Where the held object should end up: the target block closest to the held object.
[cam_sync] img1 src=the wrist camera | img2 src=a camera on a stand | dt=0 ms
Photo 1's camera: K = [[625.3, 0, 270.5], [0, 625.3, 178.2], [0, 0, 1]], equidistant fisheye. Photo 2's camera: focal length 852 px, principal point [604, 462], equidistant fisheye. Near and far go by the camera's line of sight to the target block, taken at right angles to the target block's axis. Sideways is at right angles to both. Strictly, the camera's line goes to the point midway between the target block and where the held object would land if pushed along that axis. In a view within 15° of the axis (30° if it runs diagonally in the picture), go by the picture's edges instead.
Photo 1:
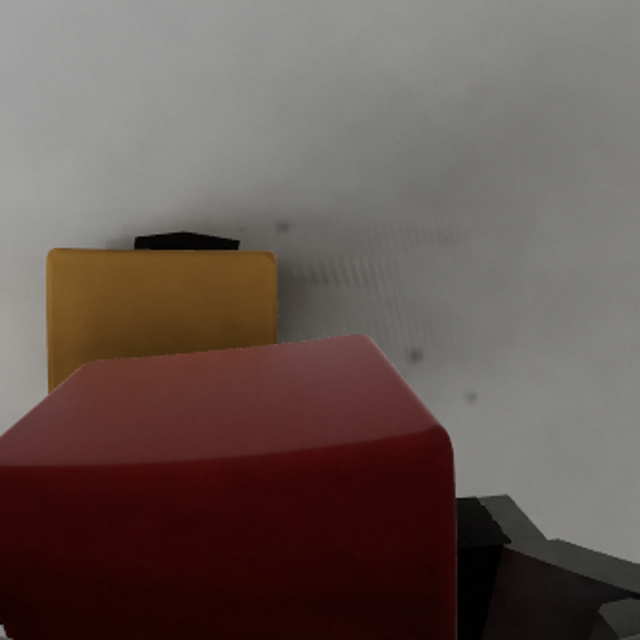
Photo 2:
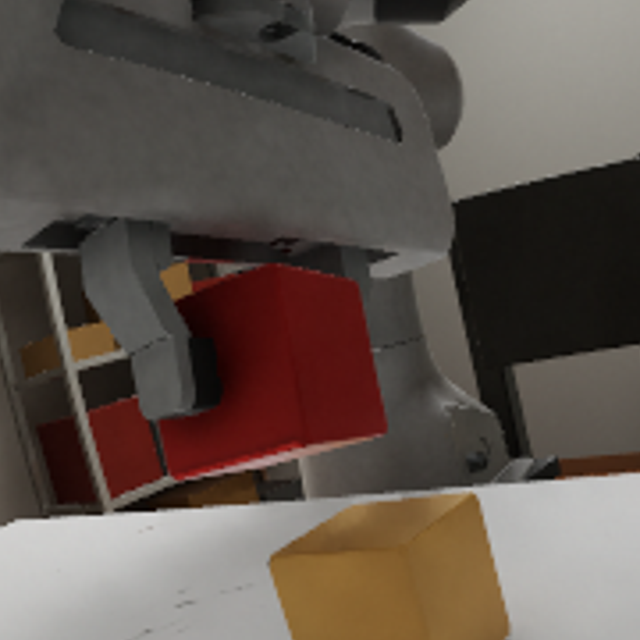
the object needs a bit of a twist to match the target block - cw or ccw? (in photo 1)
cw

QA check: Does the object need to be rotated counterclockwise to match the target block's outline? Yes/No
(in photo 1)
No

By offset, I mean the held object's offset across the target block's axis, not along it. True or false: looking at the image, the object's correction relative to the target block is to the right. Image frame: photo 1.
False

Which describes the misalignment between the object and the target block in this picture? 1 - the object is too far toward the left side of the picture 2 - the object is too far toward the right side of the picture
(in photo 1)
2

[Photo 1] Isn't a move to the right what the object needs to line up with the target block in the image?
No

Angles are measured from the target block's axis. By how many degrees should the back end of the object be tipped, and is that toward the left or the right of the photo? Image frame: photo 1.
10°, toward the right.

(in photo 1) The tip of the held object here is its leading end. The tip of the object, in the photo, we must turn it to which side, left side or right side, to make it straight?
left

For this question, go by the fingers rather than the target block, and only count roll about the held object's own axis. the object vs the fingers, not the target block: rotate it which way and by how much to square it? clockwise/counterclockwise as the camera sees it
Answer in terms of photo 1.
clockwise, 10°

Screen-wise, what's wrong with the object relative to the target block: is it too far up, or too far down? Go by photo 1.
It's too far down on the screen.

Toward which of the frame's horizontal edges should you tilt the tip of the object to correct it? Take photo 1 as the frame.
Toward the bottom edge

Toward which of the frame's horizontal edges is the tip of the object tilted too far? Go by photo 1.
Toward the top edge
